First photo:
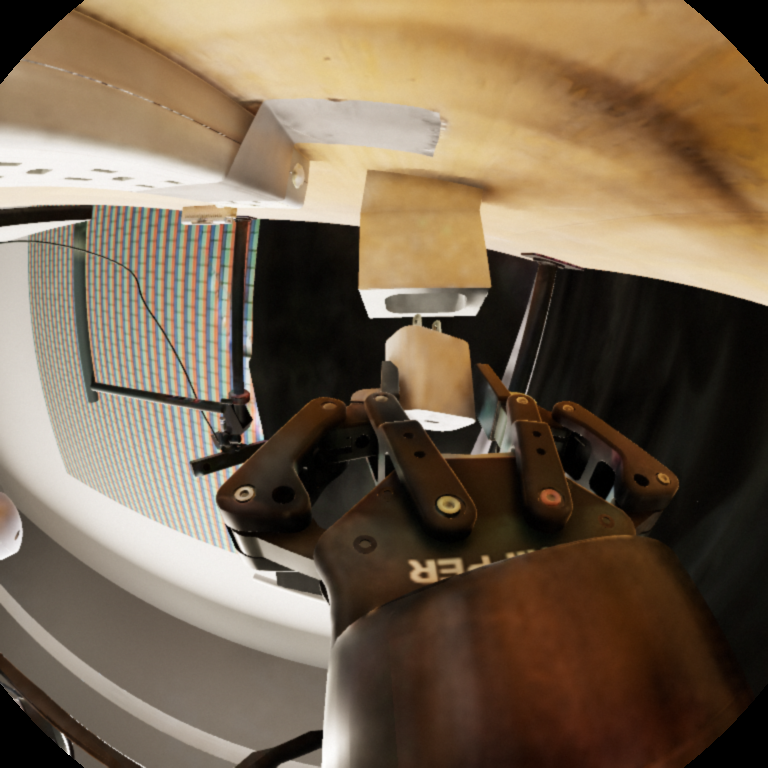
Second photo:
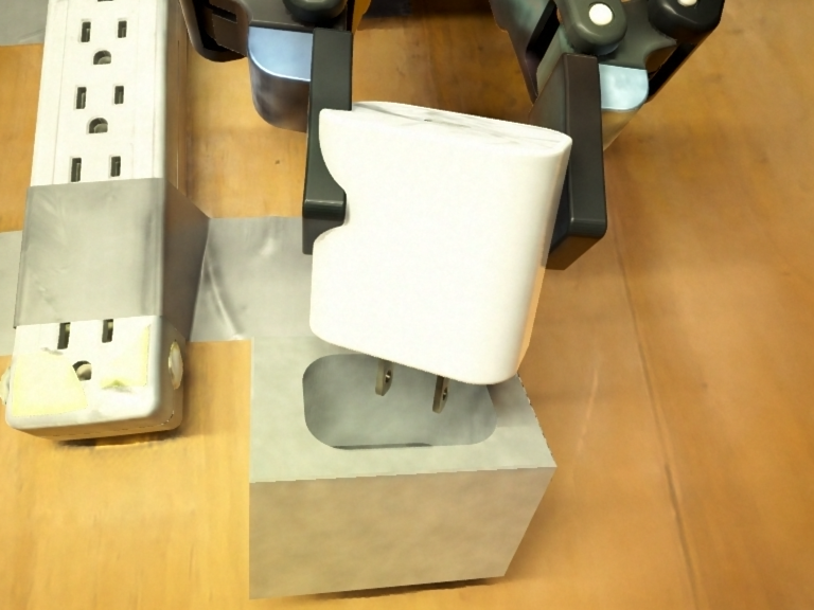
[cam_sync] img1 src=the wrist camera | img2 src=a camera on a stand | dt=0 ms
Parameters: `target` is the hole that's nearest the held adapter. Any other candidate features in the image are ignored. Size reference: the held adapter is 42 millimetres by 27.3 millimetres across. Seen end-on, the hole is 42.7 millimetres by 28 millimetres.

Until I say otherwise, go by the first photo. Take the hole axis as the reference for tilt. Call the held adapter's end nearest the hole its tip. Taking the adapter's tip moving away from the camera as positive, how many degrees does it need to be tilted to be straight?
-14°

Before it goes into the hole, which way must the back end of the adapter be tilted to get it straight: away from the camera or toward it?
The back end must be tilted 14° away from the camera.

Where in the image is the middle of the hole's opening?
[425, 303]

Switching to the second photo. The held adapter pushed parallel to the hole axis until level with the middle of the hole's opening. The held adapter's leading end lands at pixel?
[406, 419]

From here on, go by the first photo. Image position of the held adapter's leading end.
[426, 318]

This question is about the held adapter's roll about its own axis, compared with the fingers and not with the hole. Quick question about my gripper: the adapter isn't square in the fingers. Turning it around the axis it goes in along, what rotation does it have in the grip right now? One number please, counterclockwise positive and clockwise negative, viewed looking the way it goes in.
-26°

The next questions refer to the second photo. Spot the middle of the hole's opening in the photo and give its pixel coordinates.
[399, 397]

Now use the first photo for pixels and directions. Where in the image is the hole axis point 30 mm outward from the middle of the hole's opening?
[428, 359]

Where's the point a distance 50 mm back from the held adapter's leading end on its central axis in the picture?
[430, 406]

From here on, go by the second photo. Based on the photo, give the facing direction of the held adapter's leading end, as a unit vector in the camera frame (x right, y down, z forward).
[-0.11, 0.90, 0.43]

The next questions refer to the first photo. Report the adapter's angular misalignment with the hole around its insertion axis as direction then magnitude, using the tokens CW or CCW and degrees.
CW 33

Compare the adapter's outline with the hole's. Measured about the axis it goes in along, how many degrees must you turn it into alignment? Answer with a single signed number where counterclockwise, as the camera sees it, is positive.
+33 degrees

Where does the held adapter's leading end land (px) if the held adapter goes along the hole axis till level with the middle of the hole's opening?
[426, 308]

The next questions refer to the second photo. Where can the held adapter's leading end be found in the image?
[410, 400]

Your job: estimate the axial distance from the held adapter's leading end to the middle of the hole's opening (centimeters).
0.60 cm

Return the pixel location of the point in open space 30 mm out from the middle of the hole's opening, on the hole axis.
[422, 292]

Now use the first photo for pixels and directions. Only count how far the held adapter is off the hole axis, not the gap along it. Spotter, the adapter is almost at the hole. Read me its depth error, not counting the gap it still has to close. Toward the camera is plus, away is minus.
-6.4 mm

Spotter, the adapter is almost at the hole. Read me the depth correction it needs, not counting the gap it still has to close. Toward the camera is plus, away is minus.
+6.4 mm

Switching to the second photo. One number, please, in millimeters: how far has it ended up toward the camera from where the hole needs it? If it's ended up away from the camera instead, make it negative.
+5.9 mm

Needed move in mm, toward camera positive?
-5.9 mm
